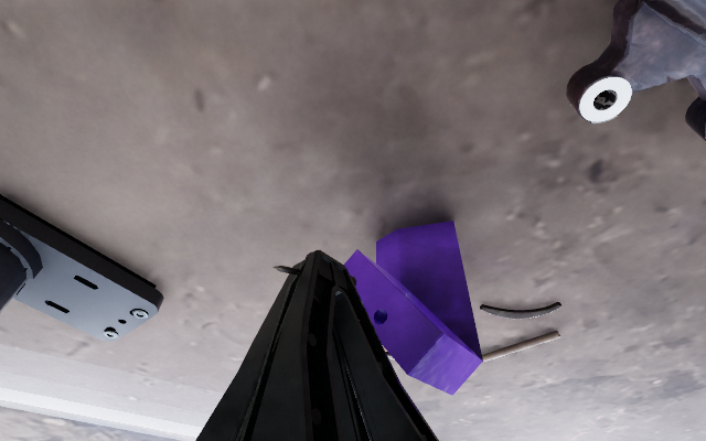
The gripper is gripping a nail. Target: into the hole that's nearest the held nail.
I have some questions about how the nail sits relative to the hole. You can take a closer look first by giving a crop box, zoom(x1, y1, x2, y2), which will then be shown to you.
zoom(260, 180, 480, 400)
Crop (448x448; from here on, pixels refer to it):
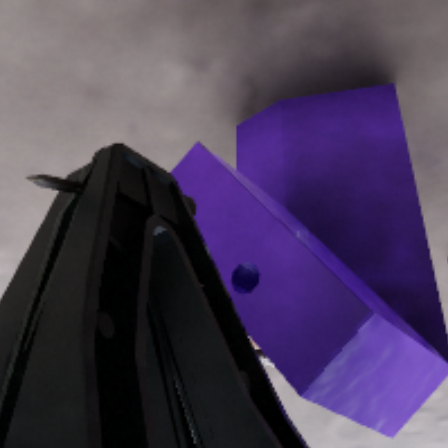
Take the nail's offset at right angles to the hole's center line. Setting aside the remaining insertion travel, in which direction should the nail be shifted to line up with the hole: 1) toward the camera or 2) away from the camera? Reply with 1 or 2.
2
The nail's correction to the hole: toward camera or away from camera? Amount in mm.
Away from camera, 6 mm.
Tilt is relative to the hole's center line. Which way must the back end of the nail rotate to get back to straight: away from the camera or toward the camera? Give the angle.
Away from the camera, 9°
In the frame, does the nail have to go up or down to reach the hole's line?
It has to go down in the frame.
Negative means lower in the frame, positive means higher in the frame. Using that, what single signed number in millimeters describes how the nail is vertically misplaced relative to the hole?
+4 mm
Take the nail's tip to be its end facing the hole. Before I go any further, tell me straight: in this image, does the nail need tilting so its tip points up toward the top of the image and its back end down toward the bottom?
No
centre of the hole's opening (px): (245, 278)
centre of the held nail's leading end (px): (184, 209)
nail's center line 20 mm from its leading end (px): (100, 192)
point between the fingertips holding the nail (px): (133, 186)
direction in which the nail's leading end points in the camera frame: [0.55, 0.23, 0.81]
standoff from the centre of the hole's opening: 30 mm
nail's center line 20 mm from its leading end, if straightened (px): (101, 154)
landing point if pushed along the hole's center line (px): (281, 272)
